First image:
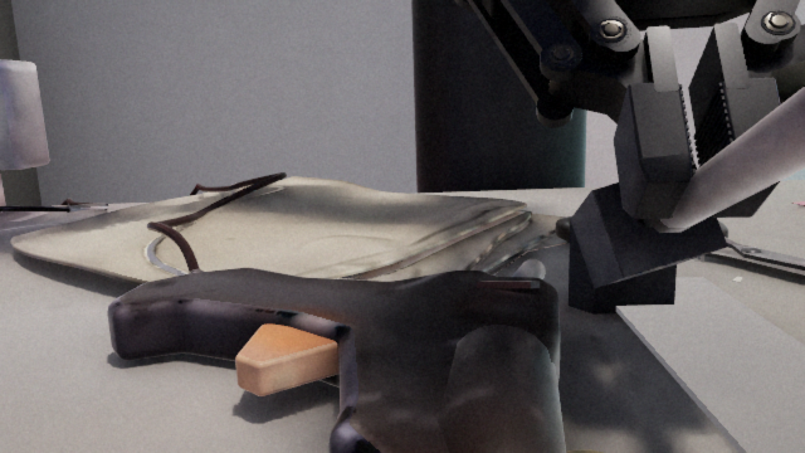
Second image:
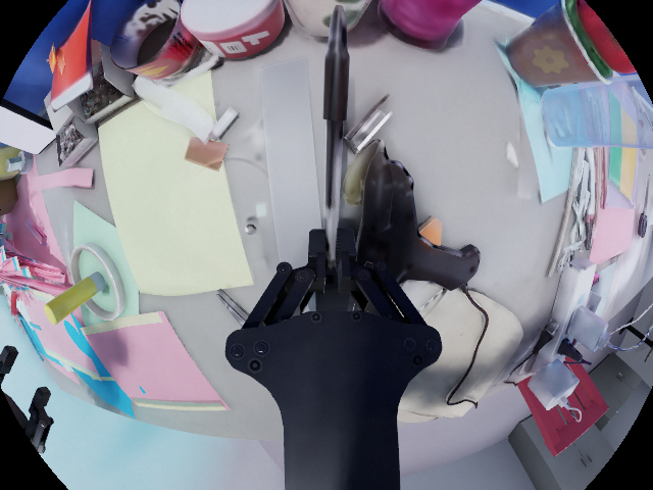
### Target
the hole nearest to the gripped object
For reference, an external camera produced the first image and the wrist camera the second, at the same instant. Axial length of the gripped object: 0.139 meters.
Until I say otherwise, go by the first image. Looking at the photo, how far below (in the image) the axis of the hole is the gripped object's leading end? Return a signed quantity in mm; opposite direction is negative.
3.0
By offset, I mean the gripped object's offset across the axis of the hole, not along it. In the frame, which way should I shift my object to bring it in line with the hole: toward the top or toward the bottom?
top
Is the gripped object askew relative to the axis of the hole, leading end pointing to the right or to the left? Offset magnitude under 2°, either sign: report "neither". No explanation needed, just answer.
neither
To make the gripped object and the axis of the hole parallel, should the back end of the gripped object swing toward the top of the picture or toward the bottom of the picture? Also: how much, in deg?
Up, 0.3°
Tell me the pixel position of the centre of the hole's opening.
(654, 209)
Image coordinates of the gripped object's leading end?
(666, 217)
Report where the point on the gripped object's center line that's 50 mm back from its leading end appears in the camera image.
(771, 151)
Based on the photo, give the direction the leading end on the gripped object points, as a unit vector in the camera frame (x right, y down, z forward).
[0.14, 0.15, 0.98]
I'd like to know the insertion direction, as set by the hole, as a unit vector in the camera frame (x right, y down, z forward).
[0.13, 0.16, 0.98]
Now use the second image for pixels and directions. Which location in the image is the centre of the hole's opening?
(329, 279)
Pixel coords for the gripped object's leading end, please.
(329, 267)
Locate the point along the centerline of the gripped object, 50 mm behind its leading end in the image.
(332, 192)
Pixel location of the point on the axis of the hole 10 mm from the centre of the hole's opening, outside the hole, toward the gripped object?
(329, 267)
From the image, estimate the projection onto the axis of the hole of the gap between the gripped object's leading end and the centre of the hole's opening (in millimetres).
7.6 mm
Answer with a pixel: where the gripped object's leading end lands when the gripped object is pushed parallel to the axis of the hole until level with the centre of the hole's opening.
(328, 275)
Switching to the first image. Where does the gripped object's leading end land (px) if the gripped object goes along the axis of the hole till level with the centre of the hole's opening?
(657, 223)
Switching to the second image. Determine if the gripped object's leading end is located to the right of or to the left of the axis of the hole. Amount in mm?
Left, 0.5 mm
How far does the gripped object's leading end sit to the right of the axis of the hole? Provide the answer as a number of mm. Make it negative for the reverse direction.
-0.5
